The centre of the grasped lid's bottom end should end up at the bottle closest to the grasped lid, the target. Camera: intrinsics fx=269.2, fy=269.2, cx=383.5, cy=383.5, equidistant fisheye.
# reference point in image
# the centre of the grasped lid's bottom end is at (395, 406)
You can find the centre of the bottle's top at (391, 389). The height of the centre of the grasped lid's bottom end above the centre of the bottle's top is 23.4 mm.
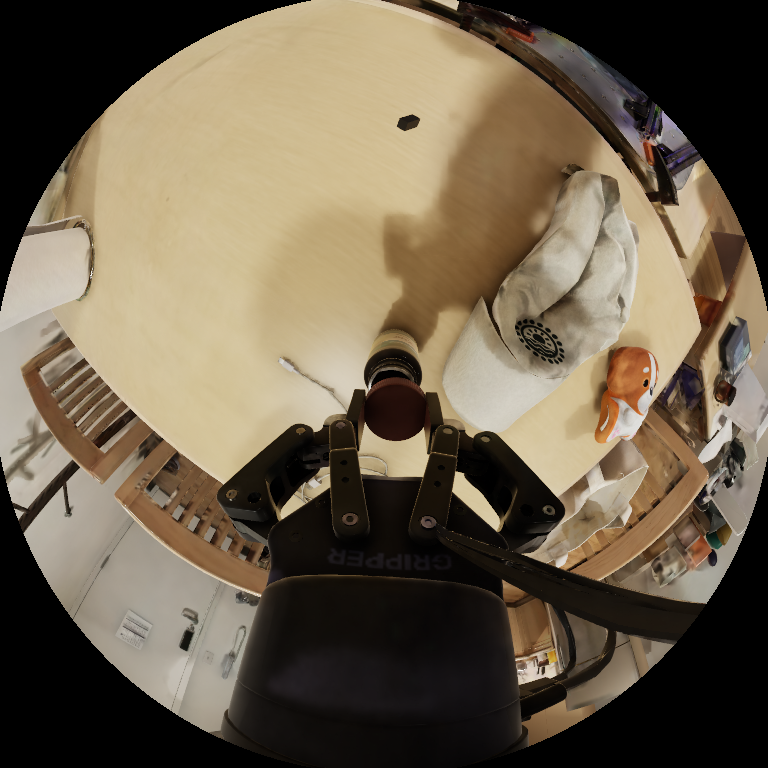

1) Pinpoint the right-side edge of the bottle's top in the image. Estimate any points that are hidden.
(416, 390)
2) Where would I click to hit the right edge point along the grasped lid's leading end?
(427, 408)
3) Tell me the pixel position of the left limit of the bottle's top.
(367, 388)
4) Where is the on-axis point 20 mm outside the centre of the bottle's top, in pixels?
(391, 403)
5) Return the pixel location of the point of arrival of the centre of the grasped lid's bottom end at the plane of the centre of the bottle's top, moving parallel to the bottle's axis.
(396, 390)
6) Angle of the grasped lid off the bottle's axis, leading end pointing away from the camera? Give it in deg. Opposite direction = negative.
3
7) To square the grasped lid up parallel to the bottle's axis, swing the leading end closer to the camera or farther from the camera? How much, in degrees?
closer, 3°
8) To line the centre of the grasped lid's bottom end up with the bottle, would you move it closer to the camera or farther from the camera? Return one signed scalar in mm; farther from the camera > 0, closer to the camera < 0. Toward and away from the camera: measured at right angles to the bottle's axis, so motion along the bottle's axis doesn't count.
0
